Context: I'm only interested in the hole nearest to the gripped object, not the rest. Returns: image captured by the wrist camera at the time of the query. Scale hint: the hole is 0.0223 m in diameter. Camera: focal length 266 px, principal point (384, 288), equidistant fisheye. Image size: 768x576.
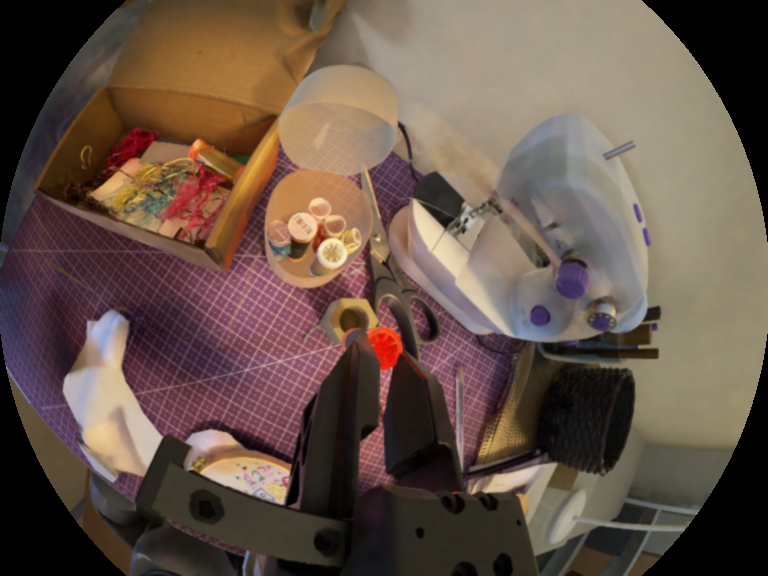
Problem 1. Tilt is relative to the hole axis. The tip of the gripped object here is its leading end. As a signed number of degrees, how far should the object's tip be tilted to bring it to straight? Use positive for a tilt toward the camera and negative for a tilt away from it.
+6°
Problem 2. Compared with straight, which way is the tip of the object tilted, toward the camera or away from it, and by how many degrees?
Away from the camera, 6°
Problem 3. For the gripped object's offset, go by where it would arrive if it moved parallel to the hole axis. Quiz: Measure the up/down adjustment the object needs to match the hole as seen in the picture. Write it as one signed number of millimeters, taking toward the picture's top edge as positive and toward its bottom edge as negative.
+14.6 mm
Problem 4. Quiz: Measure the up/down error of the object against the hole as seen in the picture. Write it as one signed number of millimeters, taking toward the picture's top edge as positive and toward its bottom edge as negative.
-14.6 mm
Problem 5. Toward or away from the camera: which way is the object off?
Toward the camera
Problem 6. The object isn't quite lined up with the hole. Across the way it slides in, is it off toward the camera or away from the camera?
toward
